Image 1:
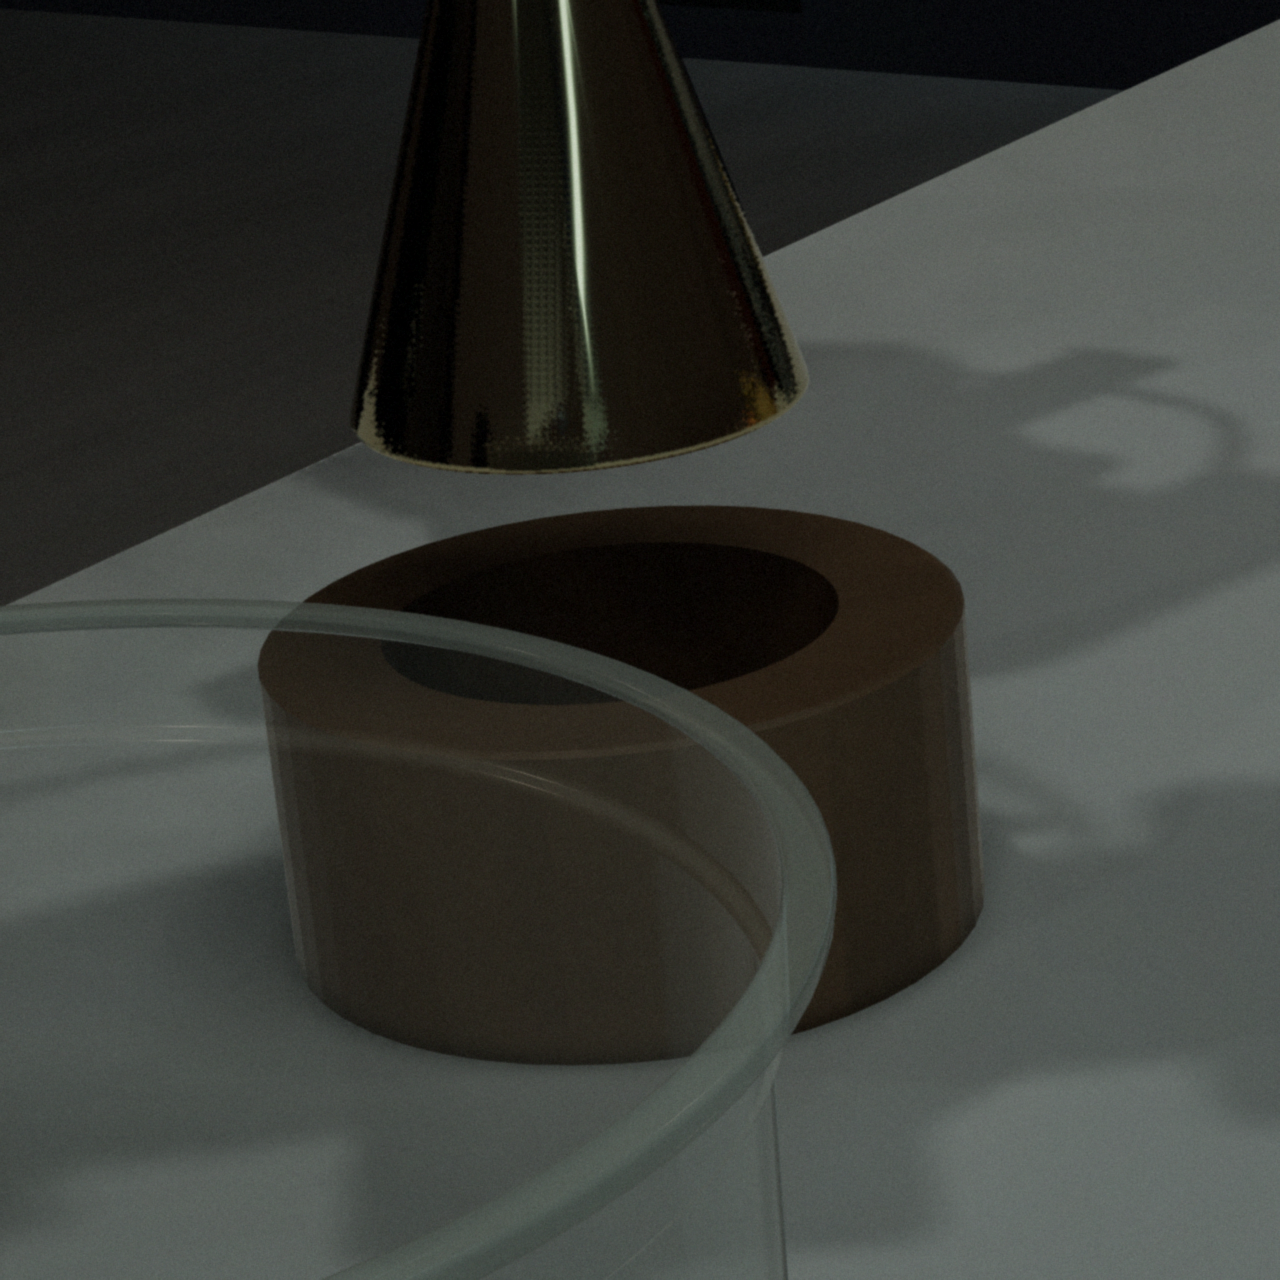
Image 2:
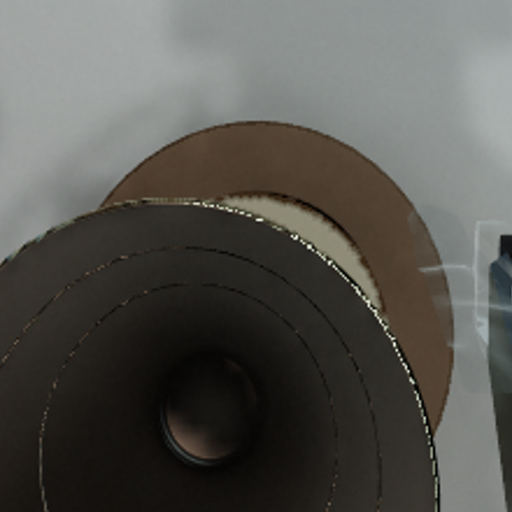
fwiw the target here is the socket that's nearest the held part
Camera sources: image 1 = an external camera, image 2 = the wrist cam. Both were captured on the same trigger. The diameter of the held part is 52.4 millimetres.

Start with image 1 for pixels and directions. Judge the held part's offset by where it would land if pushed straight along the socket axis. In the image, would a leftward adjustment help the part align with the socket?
No
